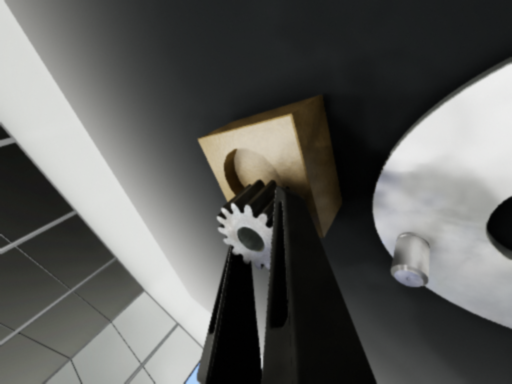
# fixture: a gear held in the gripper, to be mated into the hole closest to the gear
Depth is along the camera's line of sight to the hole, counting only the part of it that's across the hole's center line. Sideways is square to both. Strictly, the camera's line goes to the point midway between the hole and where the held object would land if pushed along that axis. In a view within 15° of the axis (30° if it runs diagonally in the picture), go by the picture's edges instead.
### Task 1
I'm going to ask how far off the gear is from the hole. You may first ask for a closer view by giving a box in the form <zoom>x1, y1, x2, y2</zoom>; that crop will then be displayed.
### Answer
<zoom>180, 150, 400, 370</zoom>
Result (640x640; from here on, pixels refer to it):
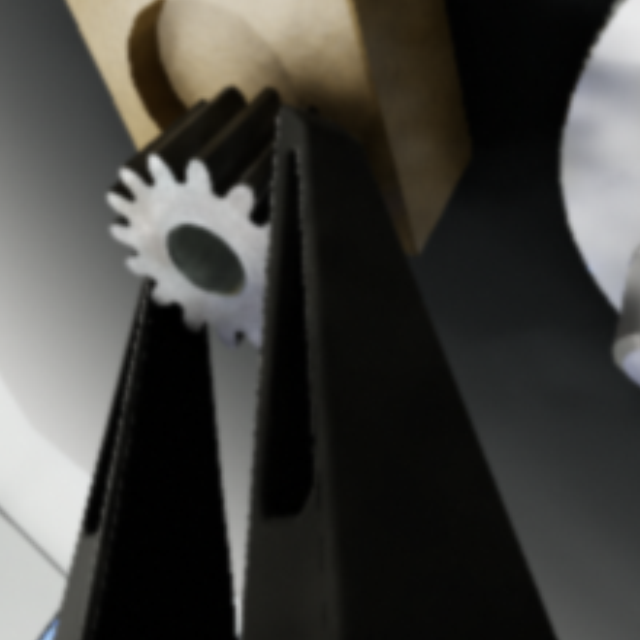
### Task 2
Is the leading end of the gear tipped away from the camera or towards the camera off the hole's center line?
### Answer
Away
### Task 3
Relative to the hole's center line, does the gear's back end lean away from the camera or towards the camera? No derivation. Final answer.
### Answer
Towards
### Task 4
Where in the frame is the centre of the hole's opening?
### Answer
(208, 95)
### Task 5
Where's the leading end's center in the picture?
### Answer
(270, 179)
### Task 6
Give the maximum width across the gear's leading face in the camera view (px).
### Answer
214 px
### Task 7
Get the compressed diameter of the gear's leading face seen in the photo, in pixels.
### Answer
151 px
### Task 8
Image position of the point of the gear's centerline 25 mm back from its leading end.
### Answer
(204, 261)
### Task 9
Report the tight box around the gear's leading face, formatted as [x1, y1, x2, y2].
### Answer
[182, 84, 373, 262]
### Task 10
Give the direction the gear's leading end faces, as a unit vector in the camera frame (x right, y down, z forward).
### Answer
[0.51, -0.48, 0.72]
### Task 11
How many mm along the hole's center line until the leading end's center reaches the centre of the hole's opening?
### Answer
4 mm
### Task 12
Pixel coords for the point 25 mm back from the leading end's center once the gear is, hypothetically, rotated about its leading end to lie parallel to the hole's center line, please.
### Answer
(195, 265)
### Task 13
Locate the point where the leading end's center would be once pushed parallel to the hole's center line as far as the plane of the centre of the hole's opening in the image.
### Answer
(281, 166)
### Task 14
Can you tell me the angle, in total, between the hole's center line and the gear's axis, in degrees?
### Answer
7 degrees
